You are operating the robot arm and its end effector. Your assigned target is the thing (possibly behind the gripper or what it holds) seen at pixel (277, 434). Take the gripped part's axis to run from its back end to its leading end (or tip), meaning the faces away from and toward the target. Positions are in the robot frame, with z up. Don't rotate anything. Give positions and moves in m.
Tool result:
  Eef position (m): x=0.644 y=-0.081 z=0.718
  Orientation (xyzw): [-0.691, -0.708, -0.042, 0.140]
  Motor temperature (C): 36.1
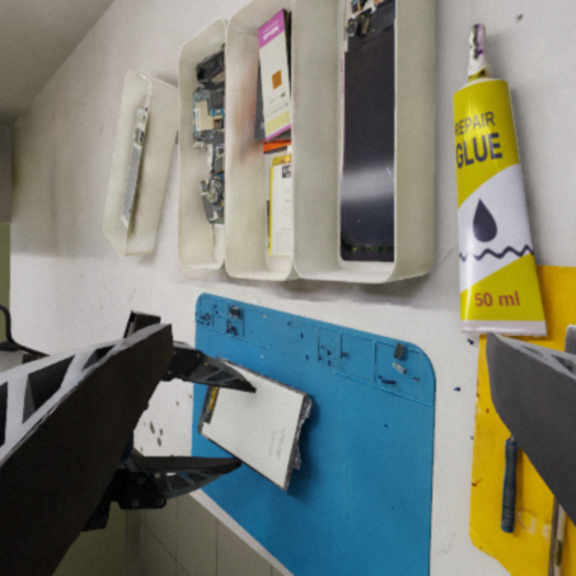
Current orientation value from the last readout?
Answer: [-0.691, -0.708, -0.042, 0.140]
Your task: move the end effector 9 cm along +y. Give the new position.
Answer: x=0.644 y=0.009 z=0.718
